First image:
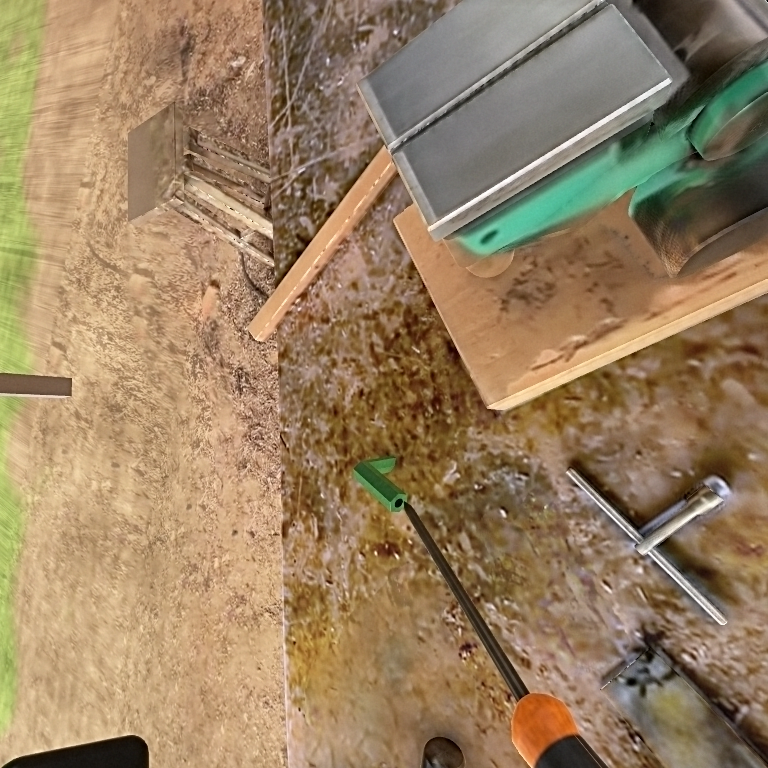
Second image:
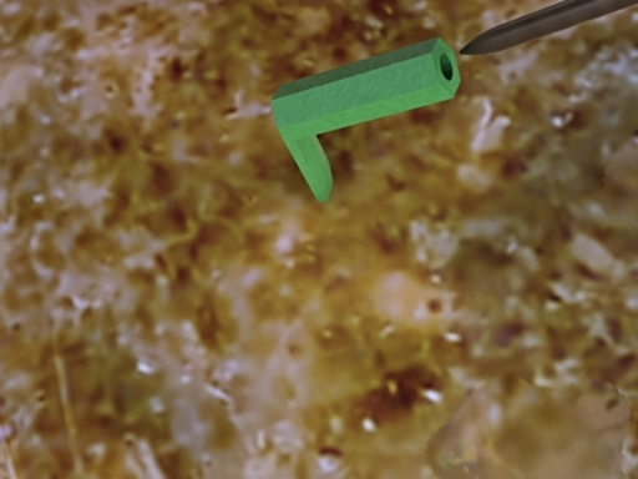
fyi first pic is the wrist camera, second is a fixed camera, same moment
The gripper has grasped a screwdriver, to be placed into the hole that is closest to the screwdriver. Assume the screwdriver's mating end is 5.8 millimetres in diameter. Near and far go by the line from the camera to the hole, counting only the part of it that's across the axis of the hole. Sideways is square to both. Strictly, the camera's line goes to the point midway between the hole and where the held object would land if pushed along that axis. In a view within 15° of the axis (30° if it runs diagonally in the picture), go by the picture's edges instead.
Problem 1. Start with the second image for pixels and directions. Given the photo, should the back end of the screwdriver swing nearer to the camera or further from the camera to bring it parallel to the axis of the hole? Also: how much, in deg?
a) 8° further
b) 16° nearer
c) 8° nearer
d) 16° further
d
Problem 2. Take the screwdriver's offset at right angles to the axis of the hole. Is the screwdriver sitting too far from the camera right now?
Yes
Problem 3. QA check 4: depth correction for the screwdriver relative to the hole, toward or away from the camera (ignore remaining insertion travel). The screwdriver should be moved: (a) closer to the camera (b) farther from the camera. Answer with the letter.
a
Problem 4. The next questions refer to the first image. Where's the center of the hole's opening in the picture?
(398, 503)
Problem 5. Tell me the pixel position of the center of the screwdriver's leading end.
(404, 501)
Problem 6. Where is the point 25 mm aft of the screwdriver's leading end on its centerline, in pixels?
(419, 527)
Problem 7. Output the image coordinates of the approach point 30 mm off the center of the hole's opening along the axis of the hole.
(429, 530)
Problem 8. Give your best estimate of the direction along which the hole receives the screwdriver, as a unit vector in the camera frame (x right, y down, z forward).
[-0.55, -0.30, 0.78]
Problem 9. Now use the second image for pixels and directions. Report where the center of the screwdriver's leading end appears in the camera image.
(460, 52)
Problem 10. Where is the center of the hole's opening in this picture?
(446, 67)
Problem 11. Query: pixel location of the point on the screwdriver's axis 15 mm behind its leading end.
(511, 34)
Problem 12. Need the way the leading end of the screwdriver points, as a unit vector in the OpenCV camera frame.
[-0.64, 0.13, 0.75]
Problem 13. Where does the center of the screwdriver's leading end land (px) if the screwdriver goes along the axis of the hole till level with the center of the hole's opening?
(446, 56)
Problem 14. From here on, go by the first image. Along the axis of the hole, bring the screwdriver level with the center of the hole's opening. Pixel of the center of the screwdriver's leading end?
(400, 498)
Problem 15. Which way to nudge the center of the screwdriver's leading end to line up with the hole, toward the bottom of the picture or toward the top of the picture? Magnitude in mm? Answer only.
2.8 mm down
